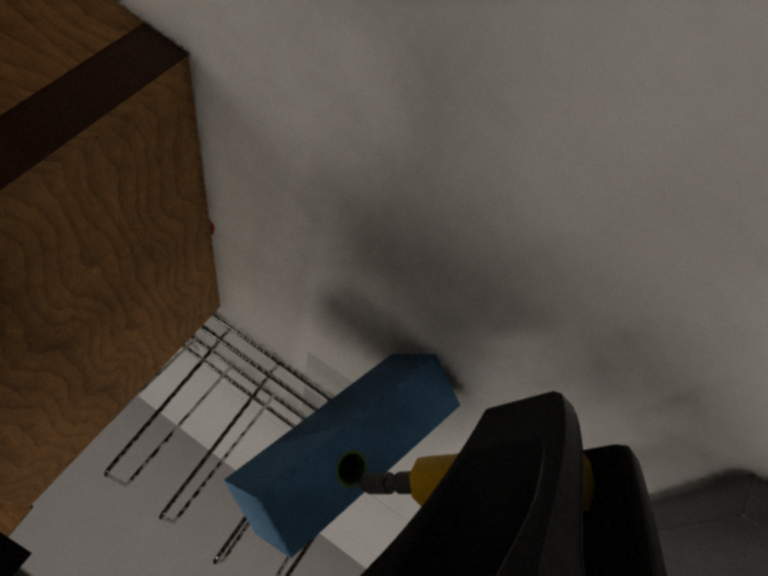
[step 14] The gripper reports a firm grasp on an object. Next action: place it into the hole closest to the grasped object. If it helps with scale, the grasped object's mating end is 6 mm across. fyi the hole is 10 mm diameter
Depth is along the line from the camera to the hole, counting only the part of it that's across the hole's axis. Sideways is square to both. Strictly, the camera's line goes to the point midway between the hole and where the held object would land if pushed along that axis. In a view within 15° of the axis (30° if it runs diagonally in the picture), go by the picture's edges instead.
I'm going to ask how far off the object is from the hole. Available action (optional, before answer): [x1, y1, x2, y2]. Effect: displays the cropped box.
[280, 370, 460, 550]
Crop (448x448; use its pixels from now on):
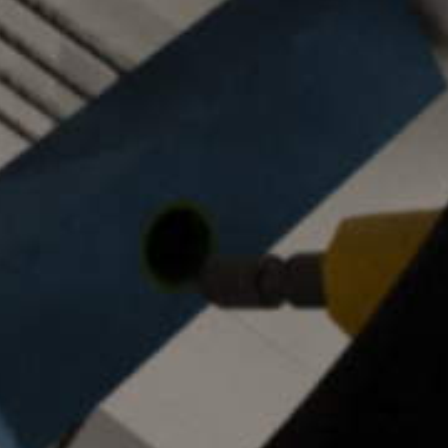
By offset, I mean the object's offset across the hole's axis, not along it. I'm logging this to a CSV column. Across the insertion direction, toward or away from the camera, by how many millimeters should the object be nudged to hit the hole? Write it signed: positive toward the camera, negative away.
-6
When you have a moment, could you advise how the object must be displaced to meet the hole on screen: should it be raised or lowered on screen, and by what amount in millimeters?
Raised, 3 mm
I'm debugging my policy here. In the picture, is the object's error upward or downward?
Downward
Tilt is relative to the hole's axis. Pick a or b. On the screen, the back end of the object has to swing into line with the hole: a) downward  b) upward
a
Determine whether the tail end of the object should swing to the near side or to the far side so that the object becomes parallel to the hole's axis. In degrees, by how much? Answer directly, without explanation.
near side, 1°
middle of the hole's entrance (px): (178, 245)
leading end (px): (201, 283)
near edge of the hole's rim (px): (148, 235)
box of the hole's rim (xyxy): [146, 207, 210, 285]
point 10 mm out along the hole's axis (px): (219, 258)
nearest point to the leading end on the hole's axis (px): (245, 267)
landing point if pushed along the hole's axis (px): (136, 260)
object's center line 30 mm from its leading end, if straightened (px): (354, 337)
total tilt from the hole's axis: 12°
